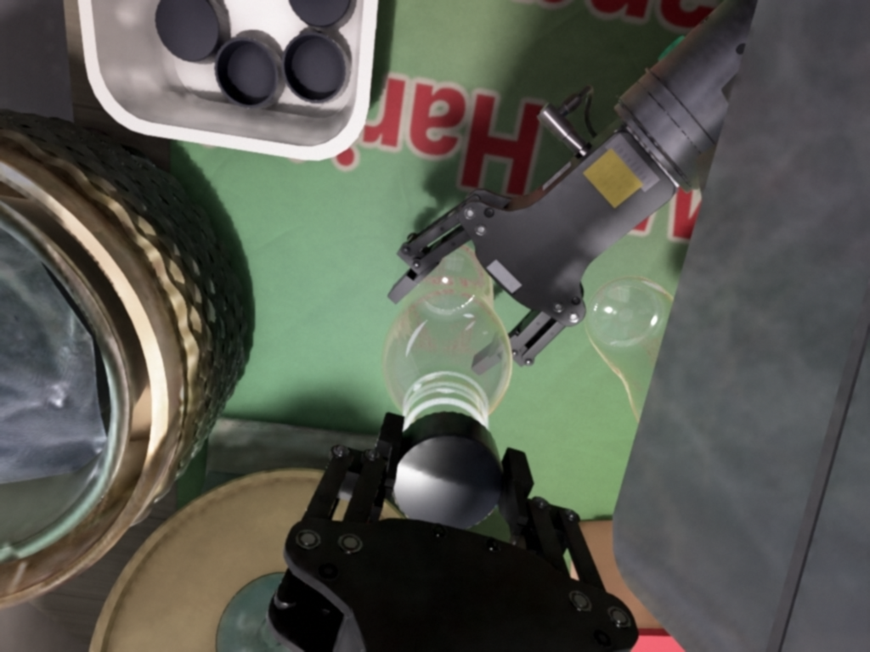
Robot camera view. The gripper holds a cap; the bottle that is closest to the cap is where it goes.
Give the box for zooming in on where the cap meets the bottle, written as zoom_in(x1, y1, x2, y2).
zoom_in(360, 380, 540, 560)
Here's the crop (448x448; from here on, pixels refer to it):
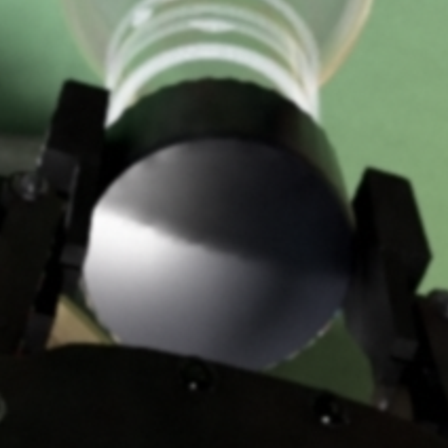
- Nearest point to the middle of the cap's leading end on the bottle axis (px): (210, 162)
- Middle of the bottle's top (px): (210, 140)
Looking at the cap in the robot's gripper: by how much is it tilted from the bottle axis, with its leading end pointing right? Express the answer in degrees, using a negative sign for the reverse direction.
-2
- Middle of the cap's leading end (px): (213, 196)
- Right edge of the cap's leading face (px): (344, 196)
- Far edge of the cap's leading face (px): (211, 309)
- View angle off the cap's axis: 30 degrees
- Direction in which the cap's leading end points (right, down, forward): [-0.01, -0.27, 0.96]
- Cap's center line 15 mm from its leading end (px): (217, 250)
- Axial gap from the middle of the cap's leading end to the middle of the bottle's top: 5.9 mm
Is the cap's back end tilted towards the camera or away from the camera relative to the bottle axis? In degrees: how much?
Towards, 6 degrees
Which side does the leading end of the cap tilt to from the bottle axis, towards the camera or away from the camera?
Away
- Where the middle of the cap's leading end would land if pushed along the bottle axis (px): (214, 173)
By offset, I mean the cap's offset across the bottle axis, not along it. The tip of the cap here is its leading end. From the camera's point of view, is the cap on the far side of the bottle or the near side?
The far side
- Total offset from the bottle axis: 6.1 mm
